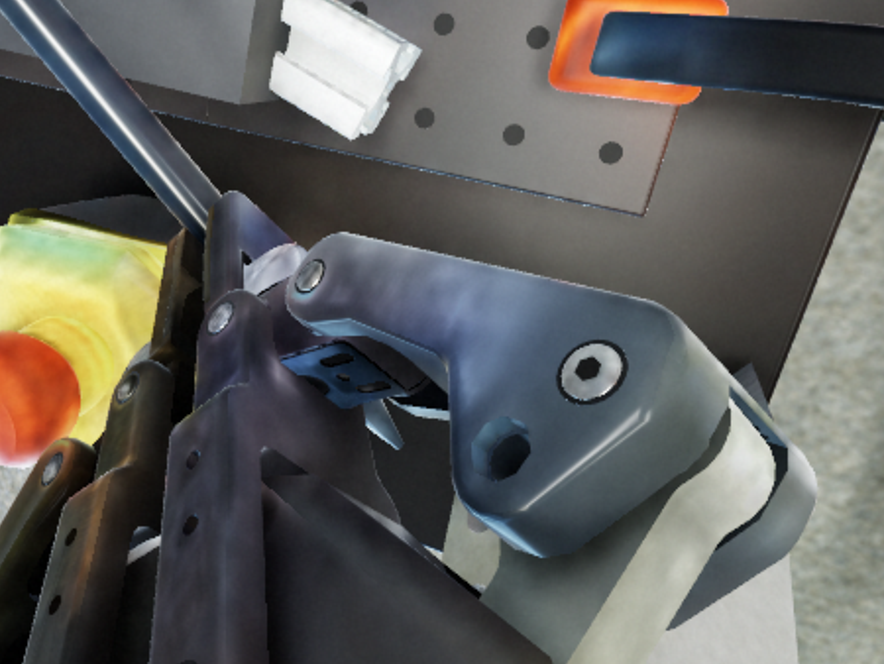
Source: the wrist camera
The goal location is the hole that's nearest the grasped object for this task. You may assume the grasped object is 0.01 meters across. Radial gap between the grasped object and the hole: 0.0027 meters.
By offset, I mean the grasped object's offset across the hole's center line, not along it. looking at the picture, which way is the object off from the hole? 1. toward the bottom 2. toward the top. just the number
2
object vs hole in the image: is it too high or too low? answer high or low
high
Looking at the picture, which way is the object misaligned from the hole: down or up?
Up
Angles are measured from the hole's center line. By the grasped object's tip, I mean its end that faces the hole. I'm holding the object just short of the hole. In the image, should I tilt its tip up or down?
Up
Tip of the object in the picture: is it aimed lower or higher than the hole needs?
lower
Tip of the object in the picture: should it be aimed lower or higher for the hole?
higher
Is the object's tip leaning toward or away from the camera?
It's leaning away from the camera.
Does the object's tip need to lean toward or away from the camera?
It needs to lean toward the camera.
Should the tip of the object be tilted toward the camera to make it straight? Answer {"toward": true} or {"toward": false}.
{"toward": true}
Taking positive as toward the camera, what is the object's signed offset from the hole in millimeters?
-5.6 mm
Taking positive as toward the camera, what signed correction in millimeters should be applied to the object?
+5.6 mm
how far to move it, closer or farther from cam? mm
closer, 5.6 mm
